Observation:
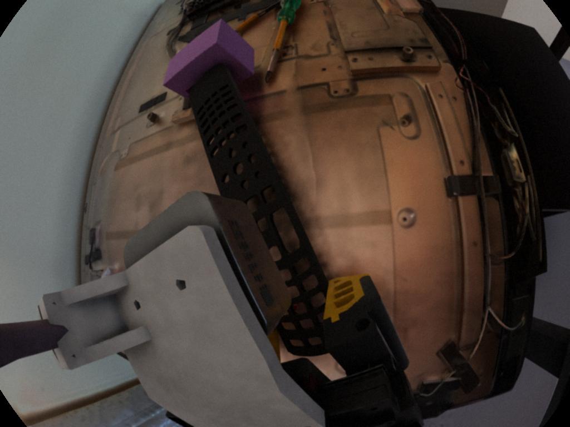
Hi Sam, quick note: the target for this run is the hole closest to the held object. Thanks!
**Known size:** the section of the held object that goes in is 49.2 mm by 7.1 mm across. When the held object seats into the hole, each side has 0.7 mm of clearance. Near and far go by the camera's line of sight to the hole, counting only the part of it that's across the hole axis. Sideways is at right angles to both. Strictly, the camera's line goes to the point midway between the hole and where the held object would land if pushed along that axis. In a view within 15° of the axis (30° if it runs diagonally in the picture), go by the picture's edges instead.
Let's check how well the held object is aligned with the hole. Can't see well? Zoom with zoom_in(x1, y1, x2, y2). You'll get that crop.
zoom_in(100, 30, 360, 290)
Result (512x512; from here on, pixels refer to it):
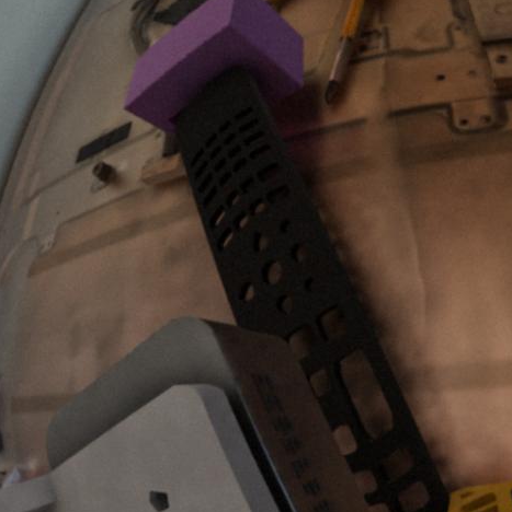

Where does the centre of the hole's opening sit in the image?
(203, 101)

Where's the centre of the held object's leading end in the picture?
(206, 91)

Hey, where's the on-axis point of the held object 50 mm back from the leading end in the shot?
(230, 156)

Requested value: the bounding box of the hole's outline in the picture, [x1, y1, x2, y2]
[168, 76, 243, 124]

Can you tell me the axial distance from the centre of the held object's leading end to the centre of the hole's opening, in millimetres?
3.4 mm

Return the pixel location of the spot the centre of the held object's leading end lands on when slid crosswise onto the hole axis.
(202, 105)

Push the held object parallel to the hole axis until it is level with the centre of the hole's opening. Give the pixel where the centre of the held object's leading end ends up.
(207, 87)

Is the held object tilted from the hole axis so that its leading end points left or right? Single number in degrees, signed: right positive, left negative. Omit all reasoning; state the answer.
-18

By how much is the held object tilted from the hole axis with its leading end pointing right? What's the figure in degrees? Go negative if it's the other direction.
-18

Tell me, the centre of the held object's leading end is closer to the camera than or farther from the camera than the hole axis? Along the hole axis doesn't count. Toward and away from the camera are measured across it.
closer

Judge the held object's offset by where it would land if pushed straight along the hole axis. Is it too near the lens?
Yes

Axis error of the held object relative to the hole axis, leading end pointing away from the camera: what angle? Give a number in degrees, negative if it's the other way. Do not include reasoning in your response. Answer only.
8

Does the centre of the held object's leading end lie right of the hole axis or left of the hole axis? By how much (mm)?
right, 0.8 mm
